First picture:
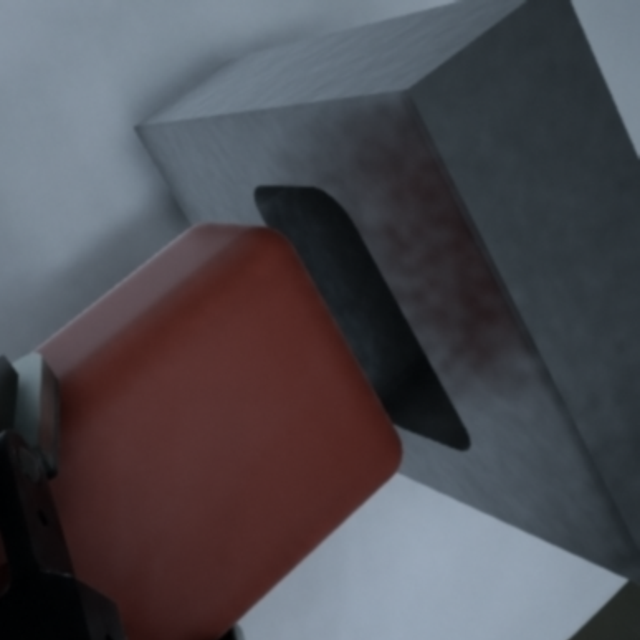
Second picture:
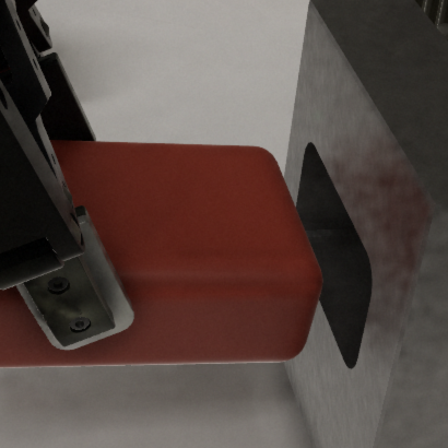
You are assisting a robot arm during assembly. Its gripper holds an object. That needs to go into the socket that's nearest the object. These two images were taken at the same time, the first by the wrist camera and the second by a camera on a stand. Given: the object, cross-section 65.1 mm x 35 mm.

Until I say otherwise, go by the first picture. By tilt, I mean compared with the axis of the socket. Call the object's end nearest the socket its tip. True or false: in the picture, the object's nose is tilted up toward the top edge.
True

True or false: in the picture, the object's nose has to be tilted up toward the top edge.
False

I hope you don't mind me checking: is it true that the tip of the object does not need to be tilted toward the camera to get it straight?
No

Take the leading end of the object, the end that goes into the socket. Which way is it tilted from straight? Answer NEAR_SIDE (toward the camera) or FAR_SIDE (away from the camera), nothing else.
FAR_SIDE

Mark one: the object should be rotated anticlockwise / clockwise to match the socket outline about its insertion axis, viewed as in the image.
anticlockwise

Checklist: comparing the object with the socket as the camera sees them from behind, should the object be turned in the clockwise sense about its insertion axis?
No

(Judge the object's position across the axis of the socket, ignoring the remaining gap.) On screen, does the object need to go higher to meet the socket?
No
